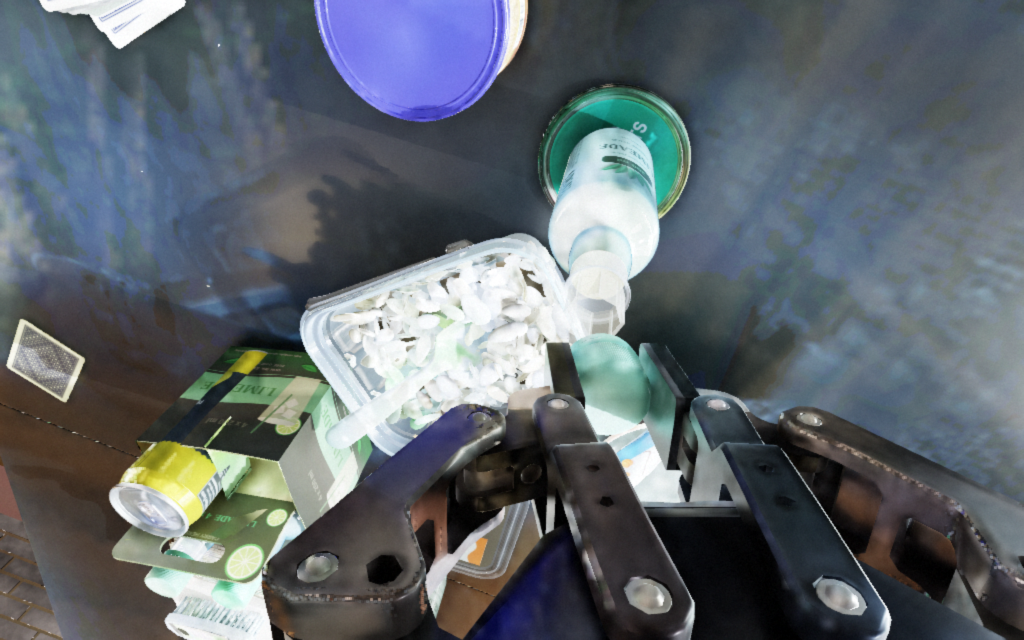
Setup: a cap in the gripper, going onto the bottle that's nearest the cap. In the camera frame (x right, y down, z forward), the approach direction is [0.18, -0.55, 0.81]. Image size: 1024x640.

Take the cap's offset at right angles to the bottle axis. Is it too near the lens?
No

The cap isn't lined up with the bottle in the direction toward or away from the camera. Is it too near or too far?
Too far

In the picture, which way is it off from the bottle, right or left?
right

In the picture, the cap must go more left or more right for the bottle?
More left

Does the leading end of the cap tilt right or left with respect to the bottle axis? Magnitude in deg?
left, 11°

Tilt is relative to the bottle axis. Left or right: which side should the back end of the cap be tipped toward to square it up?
Left

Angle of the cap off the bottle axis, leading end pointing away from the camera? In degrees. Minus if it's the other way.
+13

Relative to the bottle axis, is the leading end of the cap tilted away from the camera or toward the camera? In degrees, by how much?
away, 13°

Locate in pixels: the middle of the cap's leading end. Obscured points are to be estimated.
[598, 368]

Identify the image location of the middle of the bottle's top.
[593, 318]

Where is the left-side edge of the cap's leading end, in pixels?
[560, 367]

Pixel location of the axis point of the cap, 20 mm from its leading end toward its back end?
[609, 398]

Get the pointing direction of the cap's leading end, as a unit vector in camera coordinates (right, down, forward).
[-0.01, -0.37, 0.93]

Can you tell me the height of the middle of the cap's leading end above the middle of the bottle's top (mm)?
14.8 mm

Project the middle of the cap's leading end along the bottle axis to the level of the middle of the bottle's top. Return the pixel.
[600, 341]
